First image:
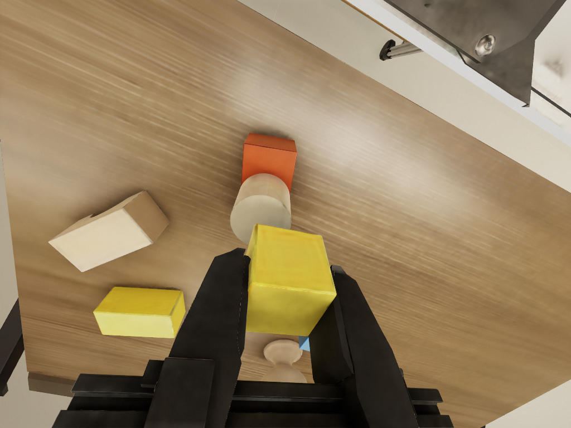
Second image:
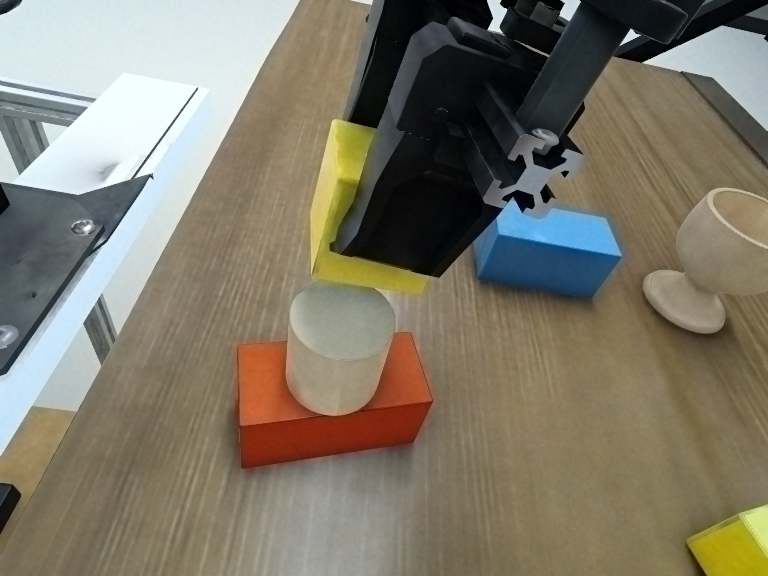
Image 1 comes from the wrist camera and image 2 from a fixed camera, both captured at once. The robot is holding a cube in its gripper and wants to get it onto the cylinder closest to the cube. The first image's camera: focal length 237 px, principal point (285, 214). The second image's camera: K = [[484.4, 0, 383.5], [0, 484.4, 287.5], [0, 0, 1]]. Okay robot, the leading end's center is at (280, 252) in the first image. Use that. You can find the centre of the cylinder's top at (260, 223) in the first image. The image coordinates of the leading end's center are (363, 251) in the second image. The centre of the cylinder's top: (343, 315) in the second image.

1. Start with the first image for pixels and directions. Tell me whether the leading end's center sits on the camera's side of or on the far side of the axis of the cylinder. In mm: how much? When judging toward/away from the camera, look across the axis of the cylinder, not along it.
Far side, 6.2 mm
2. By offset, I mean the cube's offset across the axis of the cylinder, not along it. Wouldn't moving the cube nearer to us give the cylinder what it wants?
Yes
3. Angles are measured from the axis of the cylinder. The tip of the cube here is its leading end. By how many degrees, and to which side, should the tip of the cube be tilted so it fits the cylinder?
2.9° to the right
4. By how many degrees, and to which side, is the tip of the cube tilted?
2.9° to the left
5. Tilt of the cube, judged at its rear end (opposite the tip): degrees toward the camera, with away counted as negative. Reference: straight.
-8.0°
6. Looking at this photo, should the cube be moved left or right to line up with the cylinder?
It should be moved left.
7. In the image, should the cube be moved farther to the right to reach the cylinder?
No
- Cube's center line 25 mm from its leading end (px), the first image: (283, 303)
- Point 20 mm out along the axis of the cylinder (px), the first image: (257, 248)
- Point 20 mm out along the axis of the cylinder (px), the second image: (353, 264)
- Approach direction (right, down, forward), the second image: [-0.18, 0.67, 0.72]
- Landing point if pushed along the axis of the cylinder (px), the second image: (355, 287)
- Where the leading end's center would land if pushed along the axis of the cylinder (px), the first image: (280, 234)
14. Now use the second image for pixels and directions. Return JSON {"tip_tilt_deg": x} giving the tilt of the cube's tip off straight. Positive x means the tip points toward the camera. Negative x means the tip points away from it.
{"tip_tilt_deg": 5.8}
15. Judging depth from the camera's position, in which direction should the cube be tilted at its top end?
Toward the camera's position
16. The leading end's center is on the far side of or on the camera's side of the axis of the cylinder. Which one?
Far side
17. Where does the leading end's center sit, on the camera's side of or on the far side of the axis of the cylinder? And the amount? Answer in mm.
Far side, 11.5 mm
